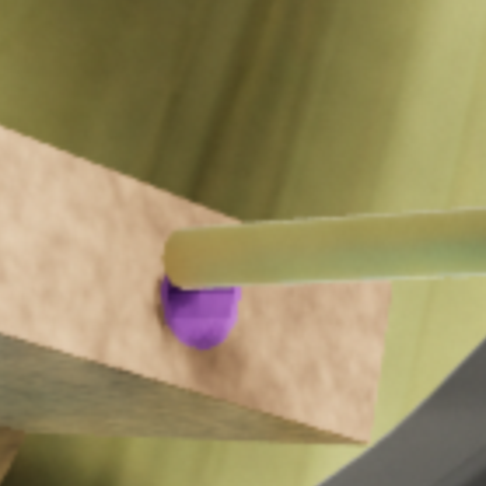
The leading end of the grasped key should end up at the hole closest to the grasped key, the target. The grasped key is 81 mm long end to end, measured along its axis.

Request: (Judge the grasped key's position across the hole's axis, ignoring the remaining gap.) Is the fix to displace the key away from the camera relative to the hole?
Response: Yes
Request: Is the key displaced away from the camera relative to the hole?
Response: No
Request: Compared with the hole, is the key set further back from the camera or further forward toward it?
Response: Further forward
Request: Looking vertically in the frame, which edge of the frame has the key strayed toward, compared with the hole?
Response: The top edge
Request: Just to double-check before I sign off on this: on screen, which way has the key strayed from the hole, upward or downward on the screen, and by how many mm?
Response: Upward, 2.7 mm
